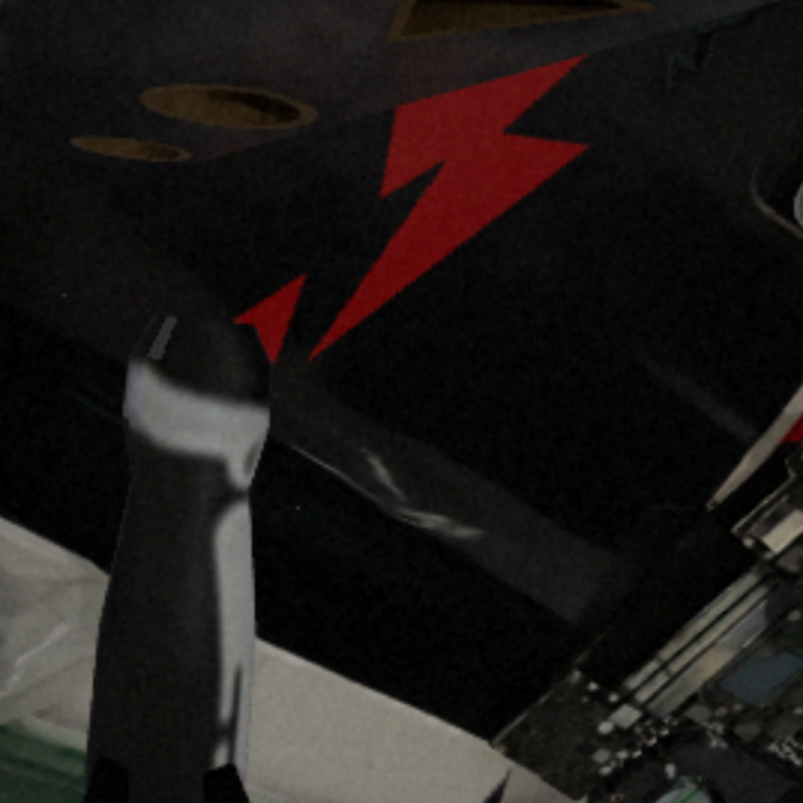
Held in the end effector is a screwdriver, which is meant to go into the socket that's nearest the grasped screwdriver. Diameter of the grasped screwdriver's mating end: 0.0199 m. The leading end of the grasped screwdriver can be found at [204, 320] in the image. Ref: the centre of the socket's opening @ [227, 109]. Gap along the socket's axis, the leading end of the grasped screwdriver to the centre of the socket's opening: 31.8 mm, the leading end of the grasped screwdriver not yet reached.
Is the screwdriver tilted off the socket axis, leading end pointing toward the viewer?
No
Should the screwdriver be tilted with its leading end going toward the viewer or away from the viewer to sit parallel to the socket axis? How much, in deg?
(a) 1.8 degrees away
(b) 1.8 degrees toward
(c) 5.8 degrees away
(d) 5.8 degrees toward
d
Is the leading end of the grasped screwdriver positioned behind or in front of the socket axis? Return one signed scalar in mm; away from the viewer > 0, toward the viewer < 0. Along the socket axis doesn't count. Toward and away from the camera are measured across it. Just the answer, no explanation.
-9.1
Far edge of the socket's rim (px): [226, 124]
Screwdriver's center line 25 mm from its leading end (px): [188, 505]
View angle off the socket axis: 77.0 degrees
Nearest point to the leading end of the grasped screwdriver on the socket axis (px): [206, 316]
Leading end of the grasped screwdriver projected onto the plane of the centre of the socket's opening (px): [228, 93]
